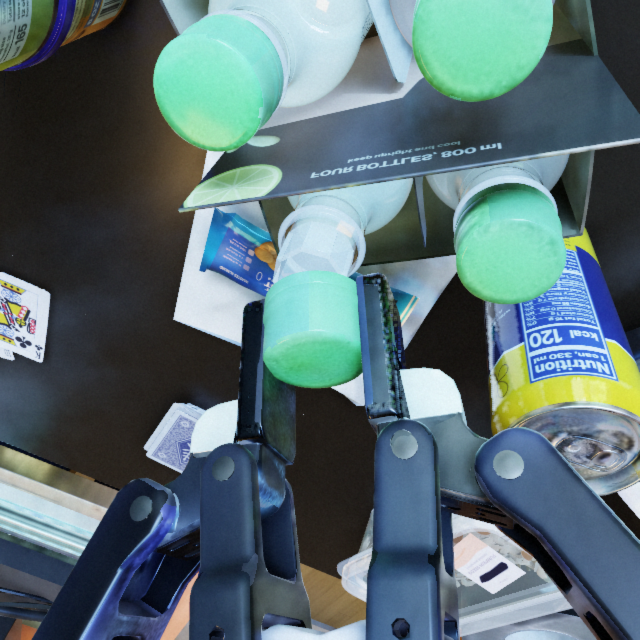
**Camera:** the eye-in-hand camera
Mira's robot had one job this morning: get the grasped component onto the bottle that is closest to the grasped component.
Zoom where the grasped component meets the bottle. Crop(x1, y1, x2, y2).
crop(220, 230, 430, 440)
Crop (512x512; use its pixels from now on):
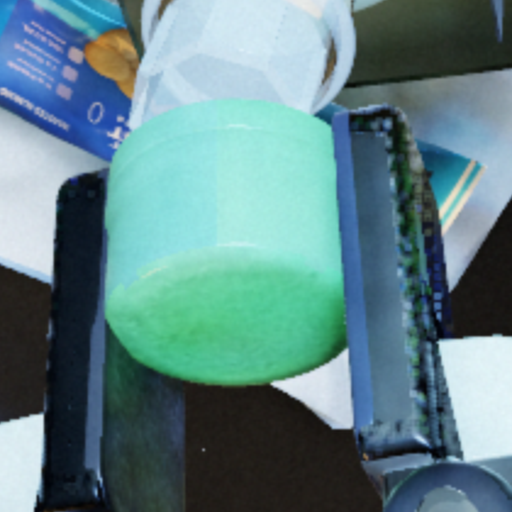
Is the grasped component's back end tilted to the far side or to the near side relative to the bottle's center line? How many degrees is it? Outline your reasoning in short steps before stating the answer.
Leading end at [234, 181]
10 mm back along its center line: [234, 261]
If it were straight, that would be at [214, 244]
The difference has a component of 13.0 px to the far side
At about 7.52 px/mm, that's 13.0 / 7.52 = 1.7 mm
Its back end leans asin(1.7 / 10) = 10° that way, so its leading end points to the near side
So: 10° to the far side
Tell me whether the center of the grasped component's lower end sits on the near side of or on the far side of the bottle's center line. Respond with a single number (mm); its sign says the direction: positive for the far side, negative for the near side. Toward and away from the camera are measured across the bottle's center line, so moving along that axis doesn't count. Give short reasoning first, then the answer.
Leading end at [234, 181], bottle at [216, 122]
Gap along the axis ≈ 12.2 mm
Pushed straight on, it lands at [256, 114]
Its miss has a component of 20.3 px to the near side
Scale that way ≈ 7.24 px/mm
Offset = 20.3 / 7.24 = 2.8 mm
So: -2.8
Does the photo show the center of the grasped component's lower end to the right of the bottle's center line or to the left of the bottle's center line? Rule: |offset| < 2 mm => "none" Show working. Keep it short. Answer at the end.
Leading end at [234, 181], bottle at [216, 122]
Gap along the axis ≈ 12.2 mm
Pushed straight on, it lands at [256, 114]
Its miss has a component of 34.7 px right
Scale that way ≈ 9.05 px/mm
Offset = 34.7 / 9.05 = 3.8 mm
So: right
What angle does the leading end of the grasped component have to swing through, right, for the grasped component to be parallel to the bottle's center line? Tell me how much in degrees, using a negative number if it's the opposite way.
14
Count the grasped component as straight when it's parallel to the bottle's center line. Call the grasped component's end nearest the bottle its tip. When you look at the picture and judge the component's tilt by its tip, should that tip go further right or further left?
The tip should go further right.
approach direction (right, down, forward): [0.19, -0.63, 0.75]
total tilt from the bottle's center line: 17°
